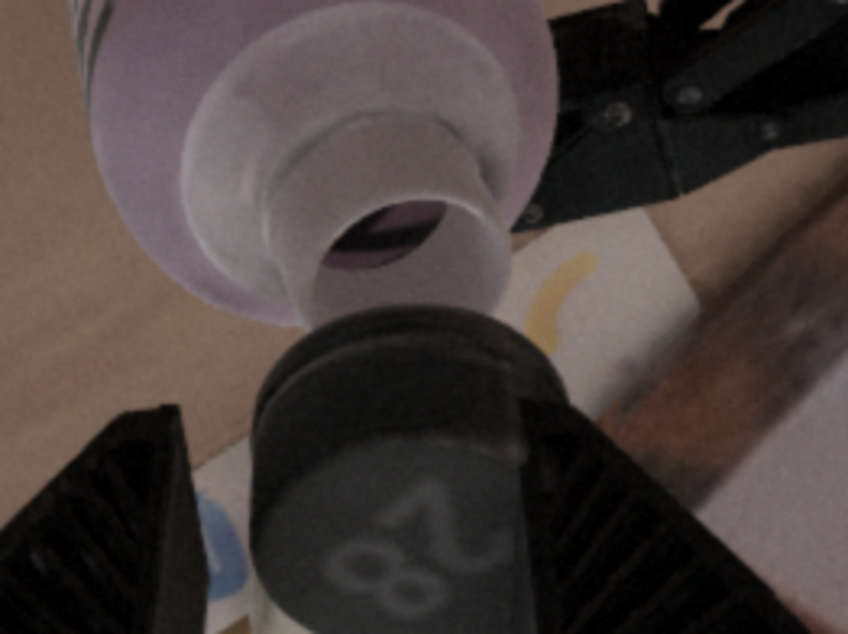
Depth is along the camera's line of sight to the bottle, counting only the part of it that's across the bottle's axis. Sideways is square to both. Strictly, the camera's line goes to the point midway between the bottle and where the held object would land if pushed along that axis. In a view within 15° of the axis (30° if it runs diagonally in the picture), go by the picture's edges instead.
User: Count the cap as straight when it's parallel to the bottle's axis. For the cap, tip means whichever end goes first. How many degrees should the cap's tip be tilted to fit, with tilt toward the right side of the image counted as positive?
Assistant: -13°
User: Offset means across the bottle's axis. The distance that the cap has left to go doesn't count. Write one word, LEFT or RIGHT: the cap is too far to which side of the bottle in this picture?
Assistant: LEFT
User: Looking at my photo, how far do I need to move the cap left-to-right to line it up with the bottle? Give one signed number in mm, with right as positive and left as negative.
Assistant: +6 mm
